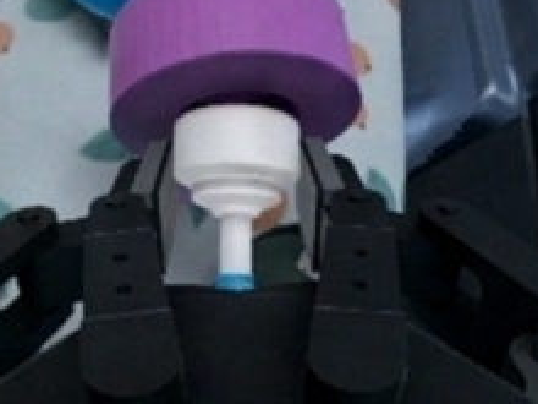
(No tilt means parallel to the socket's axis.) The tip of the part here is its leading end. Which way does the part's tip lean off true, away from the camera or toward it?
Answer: Toward
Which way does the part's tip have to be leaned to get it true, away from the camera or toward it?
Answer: Away
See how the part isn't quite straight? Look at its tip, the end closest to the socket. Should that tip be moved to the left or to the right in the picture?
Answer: Left
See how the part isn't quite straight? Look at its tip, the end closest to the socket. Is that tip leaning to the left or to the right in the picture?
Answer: Right
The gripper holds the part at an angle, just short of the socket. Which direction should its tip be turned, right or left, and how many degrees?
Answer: Left, 6 degrees
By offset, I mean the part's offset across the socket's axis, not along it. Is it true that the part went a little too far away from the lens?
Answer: No
